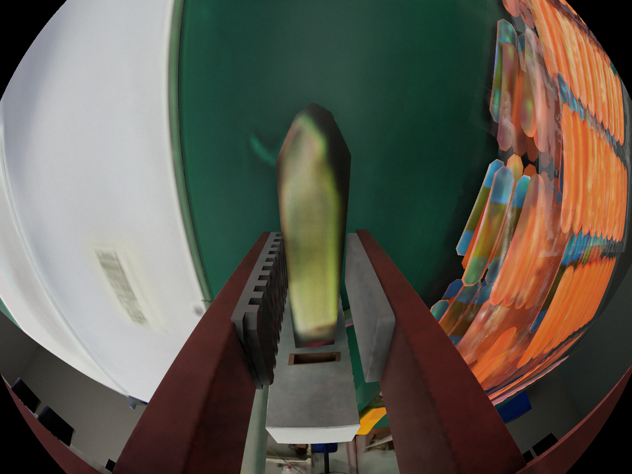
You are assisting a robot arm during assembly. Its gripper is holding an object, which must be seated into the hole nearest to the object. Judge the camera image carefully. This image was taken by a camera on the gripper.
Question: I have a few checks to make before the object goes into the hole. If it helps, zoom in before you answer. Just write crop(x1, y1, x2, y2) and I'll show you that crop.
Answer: crop(230, 230, 390, 390)
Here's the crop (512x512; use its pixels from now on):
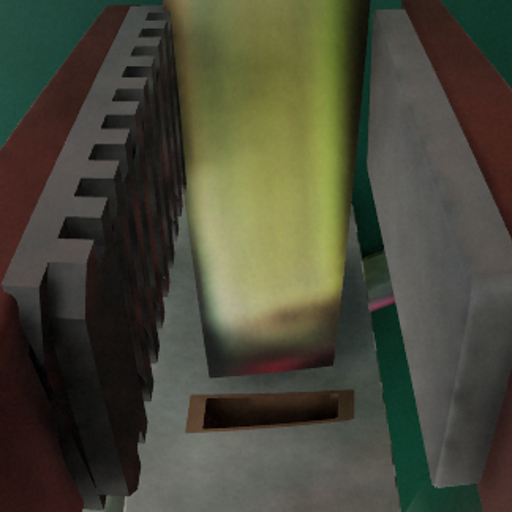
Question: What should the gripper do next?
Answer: Shift the object 5.3 mm toward the camera. Then push it straight in.
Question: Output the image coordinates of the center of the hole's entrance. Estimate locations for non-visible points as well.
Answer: (271, 412)
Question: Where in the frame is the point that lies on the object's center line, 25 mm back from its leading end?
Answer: (269, 250)
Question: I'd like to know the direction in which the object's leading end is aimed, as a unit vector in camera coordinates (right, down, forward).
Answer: [0.01, 0.86, 0.51]
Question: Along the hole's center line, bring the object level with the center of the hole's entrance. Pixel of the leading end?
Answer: (272, 382)
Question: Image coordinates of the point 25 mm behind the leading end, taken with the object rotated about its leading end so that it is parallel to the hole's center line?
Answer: (269, 248)
